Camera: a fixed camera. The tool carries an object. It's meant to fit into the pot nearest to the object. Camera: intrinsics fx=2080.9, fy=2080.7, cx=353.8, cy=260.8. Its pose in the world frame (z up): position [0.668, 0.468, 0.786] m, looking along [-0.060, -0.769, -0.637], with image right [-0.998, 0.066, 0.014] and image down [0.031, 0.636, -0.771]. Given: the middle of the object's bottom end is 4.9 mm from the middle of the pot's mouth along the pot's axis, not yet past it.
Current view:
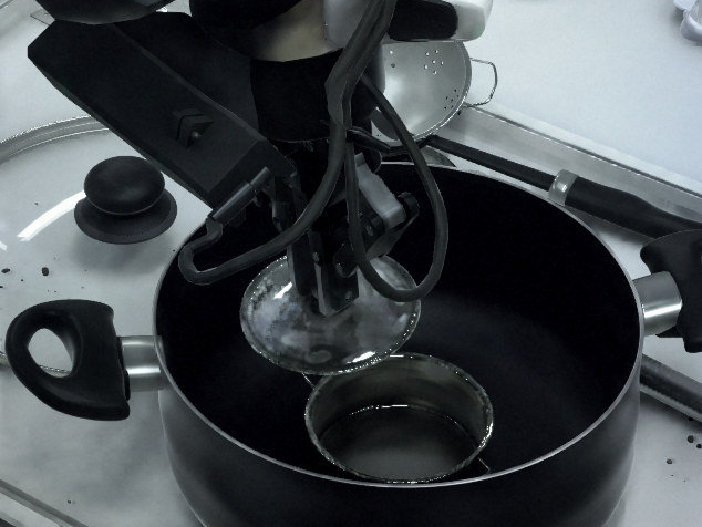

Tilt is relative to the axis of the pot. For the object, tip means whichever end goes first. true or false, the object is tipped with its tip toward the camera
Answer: false
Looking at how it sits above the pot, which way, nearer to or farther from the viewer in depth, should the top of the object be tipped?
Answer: Away from the viewer
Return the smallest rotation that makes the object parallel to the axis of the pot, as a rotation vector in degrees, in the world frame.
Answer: [4, -5, 0]
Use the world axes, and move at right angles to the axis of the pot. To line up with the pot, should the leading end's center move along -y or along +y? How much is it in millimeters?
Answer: -y, 3 mm
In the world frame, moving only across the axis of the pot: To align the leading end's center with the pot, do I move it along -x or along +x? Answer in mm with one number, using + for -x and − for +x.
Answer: 34
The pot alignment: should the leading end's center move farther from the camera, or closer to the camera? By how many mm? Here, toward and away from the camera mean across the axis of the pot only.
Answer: Farther, 6 mm
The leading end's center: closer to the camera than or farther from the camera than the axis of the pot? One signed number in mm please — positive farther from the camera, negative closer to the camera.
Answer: -6
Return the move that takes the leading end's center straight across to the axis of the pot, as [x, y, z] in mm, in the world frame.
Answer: [-33.6, -2.8, 0.0]
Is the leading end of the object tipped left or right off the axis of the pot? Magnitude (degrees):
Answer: Right, 4°
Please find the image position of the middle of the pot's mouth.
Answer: [397, 311]
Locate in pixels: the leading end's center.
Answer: [330, 309]
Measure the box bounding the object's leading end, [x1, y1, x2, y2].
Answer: [240, 247, 420, 376]
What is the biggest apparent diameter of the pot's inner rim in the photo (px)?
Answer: 484 px
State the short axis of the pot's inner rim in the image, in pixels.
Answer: 316 px
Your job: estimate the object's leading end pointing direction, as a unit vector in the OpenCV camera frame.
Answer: [0.06, 0.72, 0.69]
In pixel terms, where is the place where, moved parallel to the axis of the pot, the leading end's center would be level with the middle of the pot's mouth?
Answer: [330, 317]
